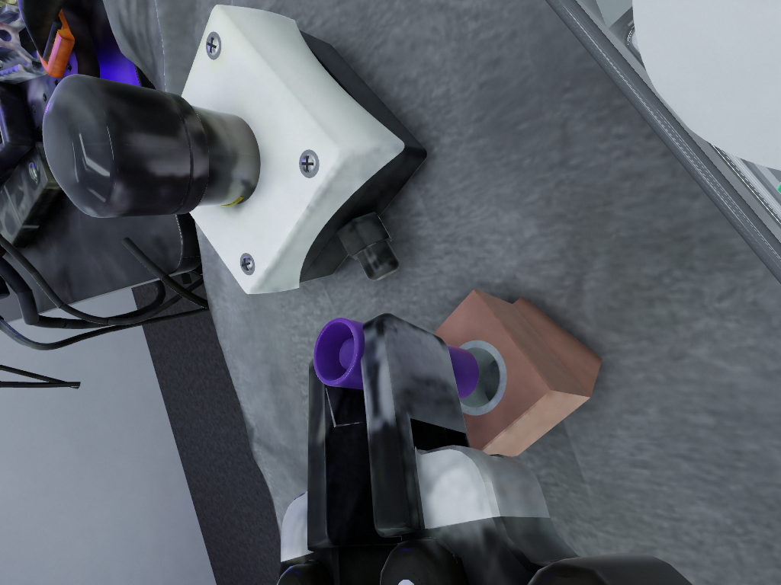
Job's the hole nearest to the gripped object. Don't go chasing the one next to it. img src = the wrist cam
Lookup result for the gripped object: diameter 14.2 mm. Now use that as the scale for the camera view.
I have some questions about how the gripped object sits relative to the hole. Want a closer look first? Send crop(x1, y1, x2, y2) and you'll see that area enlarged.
crop(300, 280, 580, 560)
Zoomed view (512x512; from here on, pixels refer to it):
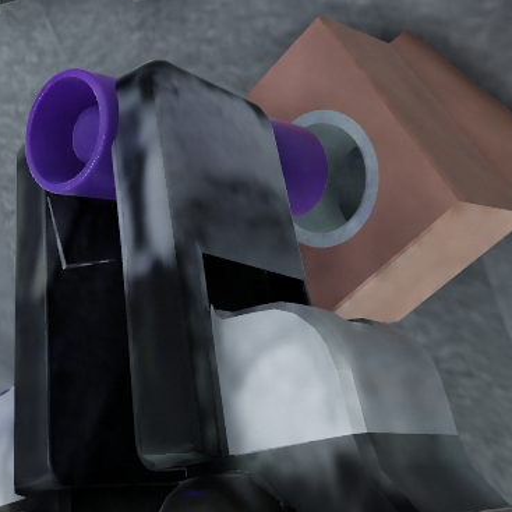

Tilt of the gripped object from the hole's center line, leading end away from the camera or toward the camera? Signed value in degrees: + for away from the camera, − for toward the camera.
+5

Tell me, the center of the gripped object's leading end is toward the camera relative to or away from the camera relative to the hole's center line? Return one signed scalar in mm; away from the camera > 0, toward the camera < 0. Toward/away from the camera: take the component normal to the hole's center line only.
-2

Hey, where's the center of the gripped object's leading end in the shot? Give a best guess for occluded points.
x=287, y=170

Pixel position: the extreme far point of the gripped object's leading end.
x=250, y=163

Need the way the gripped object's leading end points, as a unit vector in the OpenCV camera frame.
[0.67, 0.24, 0.70]

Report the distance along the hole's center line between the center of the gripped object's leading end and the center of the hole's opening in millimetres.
10 mm

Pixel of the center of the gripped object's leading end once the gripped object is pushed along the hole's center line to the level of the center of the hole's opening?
x=328, y=178
